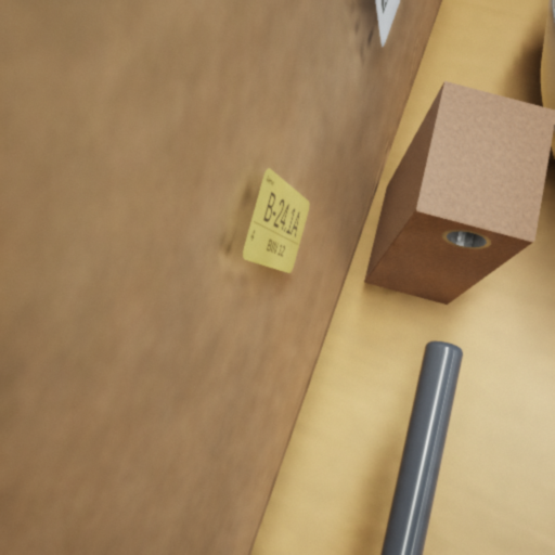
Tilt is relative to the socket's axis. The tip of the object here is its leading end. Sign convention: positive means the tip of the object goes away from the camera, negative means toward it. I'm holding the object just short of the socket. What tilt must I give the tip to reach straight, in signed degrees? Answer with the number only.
2

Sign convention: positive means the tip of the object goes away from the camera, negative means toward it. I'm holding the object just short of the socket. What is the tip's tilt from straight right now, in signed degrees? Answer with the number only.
-2
